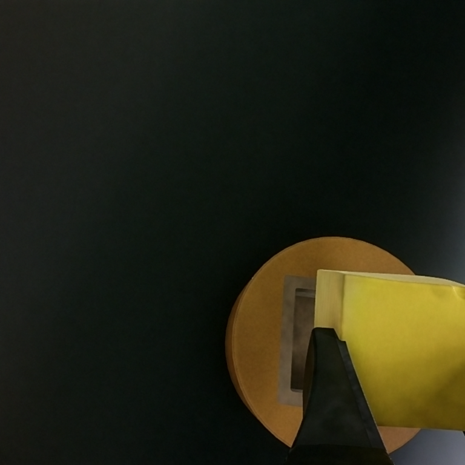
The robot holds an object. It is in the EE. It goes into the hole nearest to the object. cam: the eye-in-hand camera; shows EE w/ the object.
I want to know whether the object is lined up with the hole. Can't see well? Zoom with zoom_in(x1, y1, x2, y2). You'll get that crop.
zoom_in(180, 160, 450, 430)
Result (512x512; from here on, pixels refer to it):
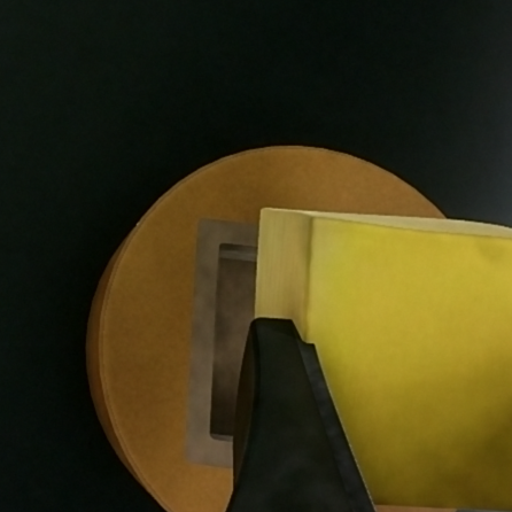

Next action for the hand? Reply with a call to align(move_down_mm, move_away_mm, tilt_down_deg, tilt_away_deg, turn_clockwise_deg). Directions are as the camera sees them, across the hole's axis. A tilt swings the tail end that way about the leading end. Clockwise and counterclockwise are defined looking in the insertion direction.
align(3.9, 0.3, -13, 7, 2)

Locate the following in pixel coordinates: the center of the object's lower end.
(358, 319)

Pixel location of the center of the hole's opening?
(306, 347)

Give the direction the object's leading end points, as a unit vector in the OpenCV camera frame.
[0.01, 0.03, 1.00]

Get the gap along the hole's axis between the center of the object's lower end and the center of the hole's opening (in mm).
29 mm

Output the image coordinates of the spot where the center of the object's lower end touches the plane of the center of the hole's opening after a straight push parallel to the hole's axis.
(302, 326)

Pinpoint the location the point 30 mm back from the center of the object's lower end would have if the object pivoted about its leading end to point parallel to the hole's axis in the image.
(445, 308)

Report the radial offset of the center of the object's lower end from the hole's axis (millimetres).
4 mm
